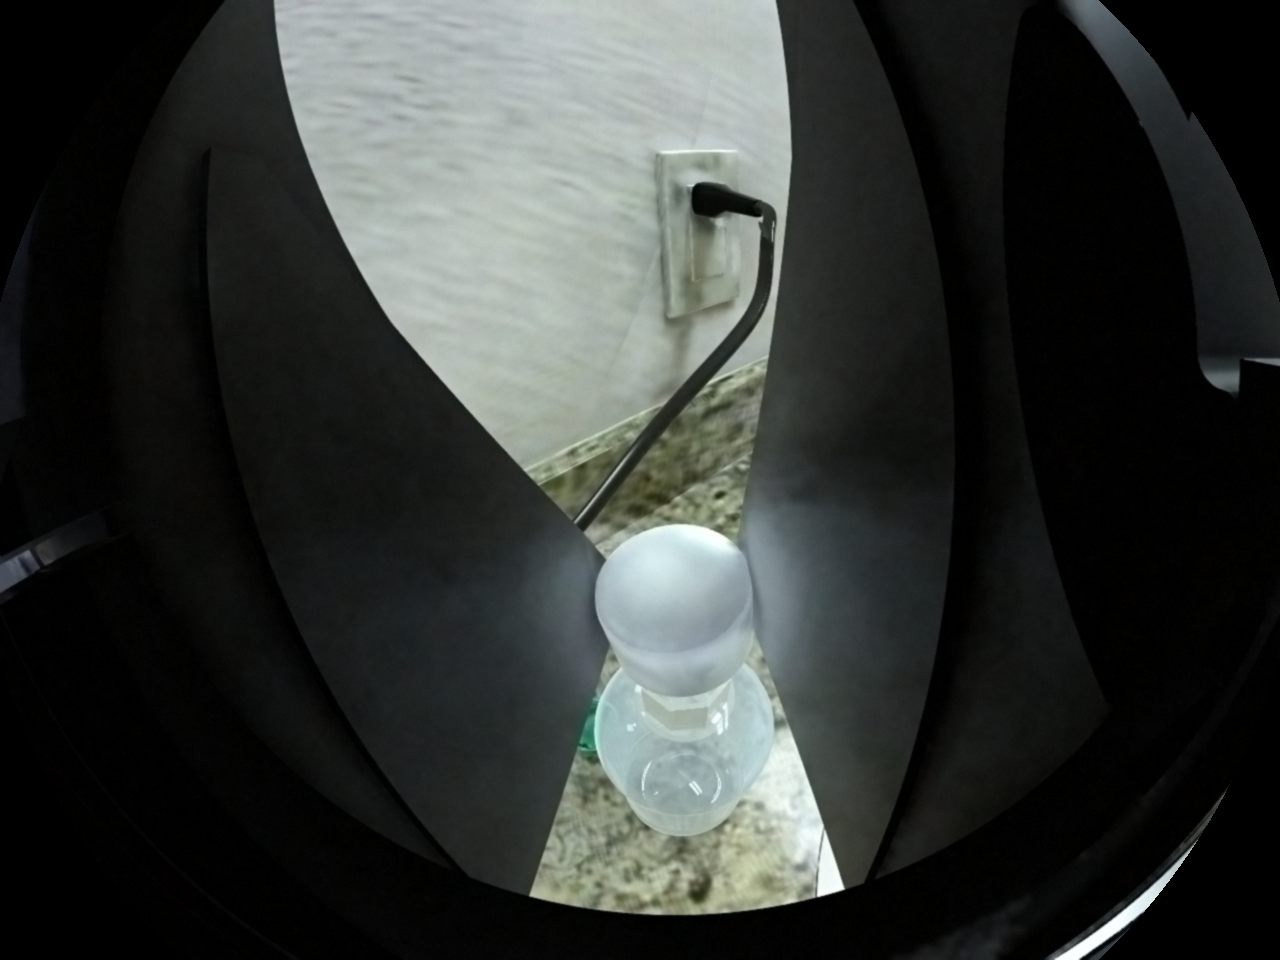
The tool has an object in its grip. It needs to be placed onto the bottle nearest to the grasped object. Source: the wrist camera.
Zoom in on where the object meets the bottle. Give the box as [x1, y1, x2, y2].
[610, 560, 830, 780]
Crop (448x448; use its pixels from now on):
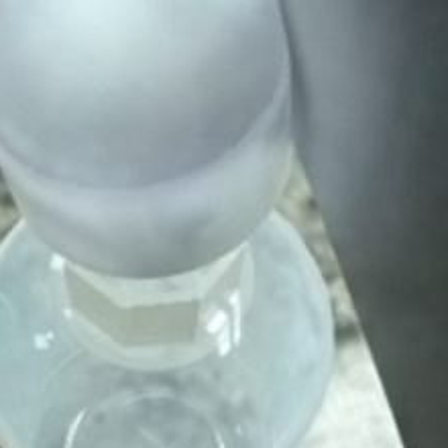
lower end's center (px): (149, 148)
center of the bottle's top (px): (151, 220)
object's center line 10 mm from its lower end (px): (137, 97)
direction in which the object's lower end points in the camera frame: [0.19, 0.74, 0.65]
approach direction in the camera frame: [0.08, 0.75, 0.65]
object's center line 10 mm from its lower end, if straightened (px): (148, 95)
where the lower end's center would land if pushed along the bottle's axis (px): (149, 232)
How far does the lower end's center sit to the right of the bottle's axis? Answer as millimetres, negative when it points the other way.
-0.2
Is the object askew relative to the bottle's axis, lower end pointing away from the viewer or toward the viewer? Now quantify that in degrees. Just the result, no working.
1° away
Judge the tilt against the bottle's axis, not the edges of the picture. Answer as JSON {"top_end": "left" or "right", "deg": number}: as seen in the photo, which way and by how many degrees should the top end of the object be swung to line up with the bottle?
{"top_end": "right", "deg": 6}
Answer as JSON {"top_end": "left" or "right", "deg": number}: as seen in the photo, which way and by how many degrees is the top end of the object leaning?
{"top_end": "left", "deg": 6}
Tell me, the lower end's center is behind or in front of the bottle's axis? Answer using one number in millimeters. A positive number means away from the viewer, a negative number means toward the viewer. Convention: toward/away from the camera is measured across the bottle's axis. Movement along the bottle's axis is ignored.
-1.6
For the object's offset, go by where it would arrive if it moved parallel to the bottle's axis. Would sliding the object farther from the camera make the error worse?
No
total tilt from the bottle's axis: 6°
